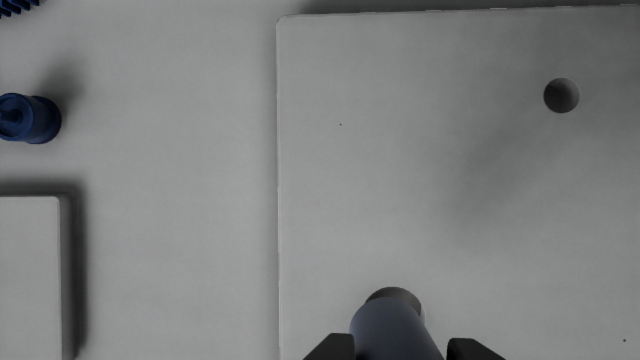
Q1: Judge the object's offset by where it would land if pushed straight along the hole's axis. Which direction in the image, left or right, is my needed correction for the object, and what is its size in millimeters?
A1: Right, 2.5 mm
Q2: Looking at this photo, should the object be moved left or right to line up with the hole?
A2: It should be moved right.
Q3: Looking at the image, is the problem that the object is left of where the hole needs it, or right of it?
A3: It's left of it.
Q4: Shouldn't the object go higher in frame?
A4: No
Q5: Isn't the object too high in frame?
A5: Yes
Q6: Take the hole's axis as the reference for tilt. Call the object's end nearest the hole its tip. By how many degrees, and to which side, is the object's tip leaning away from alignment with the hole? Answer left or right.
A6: 4 degrees, left
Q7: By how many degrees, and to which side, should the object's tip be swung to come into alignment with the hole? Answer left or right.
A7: 4 degrees, right
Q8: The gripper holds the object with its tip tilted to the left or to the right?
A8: The tip is tilted to the left.
